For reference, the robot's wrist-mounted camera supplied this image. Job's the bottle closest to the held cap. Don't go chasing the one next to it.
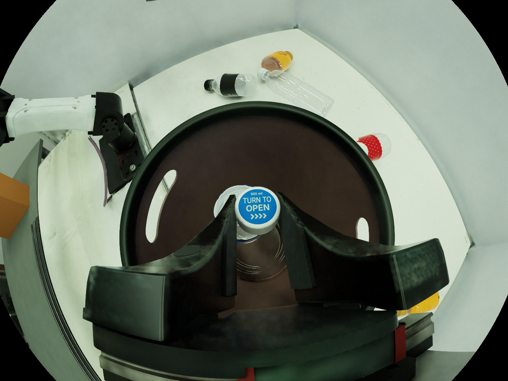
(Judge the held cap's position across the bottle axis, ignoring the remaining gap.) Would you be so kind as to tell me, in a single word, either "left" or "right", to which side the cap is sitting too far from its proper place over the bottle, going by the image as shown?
right
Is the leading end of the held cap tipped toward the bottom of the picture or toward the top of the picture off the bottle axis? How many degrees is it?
11° down
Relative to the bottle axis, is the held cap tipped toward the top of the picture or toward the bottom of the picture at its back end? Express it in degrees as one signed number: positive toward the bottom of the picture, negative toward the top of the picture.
-11
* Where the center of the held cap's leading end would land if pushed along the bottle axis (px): [256, 217]
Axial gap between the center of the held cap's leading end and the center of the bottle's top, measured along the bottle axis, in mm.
Can't tell exactly from nearly end-on: about 12 to 29 mm. A look from the side would help.
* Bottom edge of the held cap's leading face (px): [257, 235]
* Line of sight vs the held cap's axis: 20°
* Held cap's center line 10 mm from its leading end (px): [257, 208]
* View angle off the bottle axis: 14°
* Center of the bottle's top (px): [238, 202]
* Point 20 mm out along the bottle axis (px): [236, 196]
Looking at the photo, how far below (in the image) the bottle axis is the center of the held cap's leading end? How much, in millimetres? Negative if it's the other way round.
11.6
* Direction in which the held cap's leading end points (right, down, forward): [0.01, 0.46, 0.89]
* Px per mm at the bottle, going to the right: 1.2
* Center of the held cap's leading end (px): [257, 214]
